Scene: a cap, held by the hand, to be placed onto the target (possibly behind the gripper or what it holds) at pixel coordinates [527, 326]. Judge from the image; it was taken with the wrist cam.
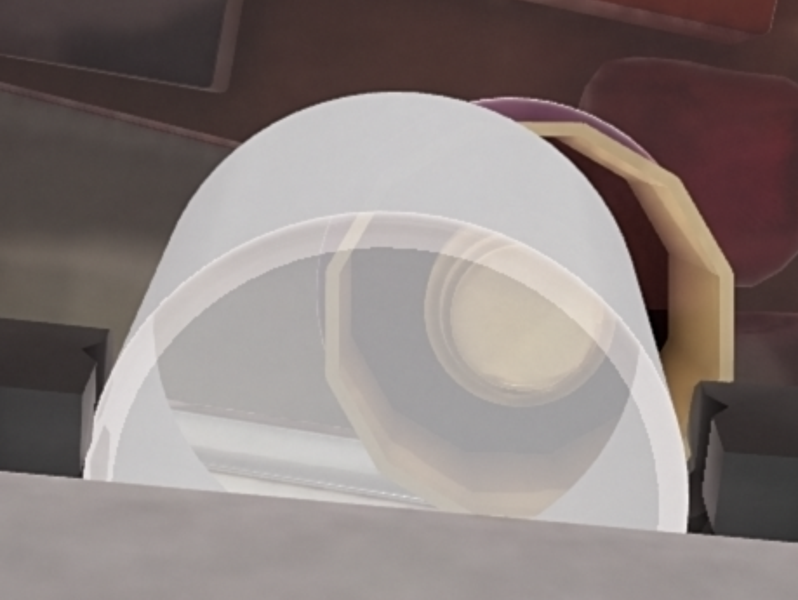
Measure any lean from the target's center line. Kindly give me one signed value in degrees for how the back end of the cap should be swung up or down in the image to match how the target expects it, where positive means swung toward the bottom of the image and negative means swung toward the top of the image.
-13°
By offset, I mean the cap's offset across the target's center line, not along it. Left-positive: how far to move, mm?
-13.5 mm
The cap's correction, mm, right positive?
13.5 mm
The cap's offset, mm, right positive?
-13.5 mm
